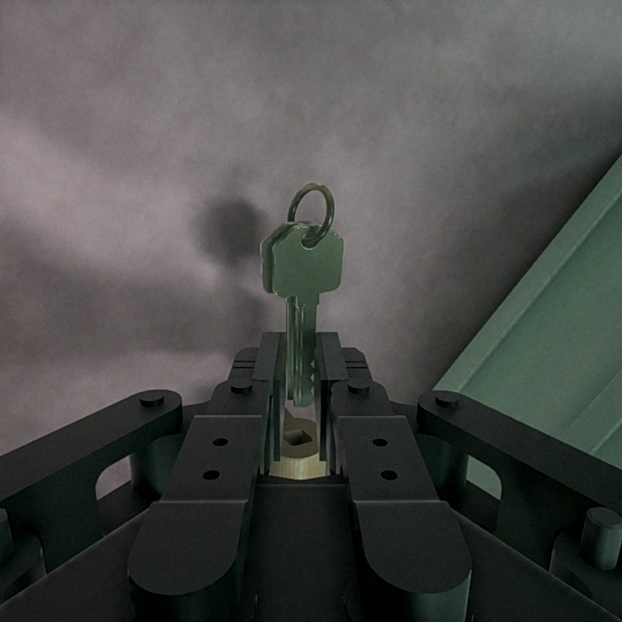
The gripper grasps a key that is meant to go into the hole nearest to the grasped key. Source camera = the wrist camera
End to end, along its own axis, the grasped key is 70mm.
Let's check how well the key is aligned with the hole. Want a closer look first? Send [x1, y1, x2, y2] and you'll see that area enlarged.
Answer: [190, 300, 360, 470]
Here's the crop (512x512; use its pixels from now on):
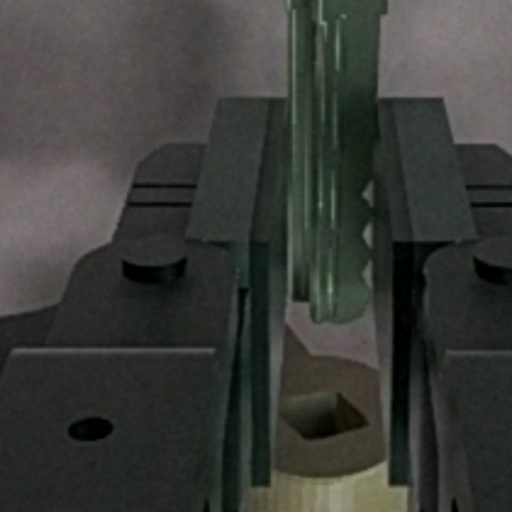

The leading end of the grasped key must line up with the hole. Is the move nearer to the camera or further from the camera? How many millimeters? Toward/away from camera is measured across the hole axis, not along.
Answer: Nearer, 8.4 mm

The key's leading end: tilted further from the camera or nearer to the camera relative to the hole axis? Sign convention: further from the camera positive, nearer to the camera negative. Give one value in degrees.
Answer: 0.7

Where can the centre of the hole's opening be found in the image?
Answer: x=320, y=413

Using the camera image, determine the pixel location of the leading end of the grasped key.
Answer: x=325, y=310

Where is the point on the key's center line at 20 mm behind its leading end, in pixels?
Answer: x=328, y=151

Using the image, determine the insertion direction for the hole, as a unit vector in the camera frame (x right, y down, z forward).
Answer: [-0.04, 0.89, 0.46]

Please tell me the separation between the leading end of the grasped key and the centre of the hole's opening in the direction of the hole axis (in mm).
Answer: 6.9 mm

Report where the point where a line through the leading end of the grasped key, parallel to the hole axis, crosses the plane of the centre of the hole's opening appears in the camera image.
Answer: x=323, y=361

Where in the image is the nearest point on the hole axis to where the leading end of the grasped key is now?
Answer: x=322, y=361
